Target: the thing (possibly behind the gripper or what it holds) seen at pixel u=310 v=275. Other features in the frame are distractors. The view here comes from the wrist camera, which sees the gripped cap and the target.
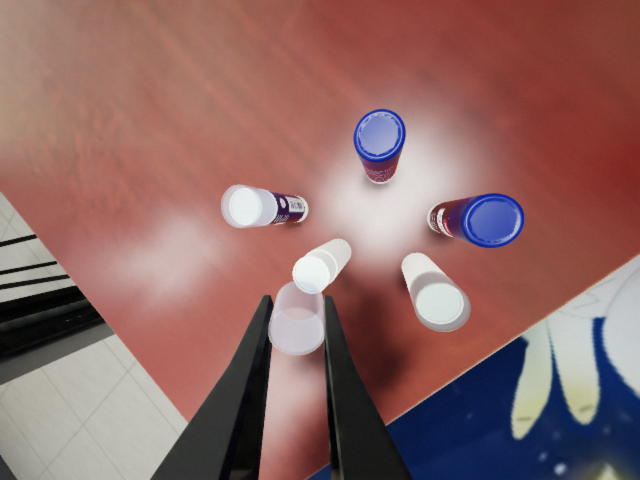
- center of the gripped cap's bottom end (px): [299, 301]
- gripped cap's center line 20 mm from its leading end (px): [297, 325]
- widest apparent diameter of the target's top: 39 px
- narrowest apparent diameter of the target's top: 36 px
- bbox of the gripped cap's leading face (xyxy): [276, 280, 323, 321]
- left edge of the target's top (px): [292, 273]
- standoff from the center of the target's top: 13.8 mm
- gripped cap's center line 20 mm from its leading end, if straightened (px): [285, 317]
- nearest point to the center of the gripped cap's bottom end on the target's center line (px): [302, 281]
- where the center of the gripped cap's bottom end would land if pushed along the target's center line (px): [307, 293]
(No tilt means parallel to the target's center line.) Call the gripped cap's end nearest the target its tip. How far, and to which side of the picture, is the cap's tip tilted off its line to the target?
16° to the left
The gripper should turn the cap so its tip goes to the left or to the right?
So the tip goes to the right.
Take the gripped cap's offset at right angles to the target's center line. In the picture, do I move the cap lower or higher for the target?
Move it higher in the picture.
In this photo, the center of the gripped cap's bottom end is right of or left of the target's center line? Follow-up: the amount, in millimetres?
left, 1.8 mm
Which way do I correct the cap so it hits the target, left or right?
right
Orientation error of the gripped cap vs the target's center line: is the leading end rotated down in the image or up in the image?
up
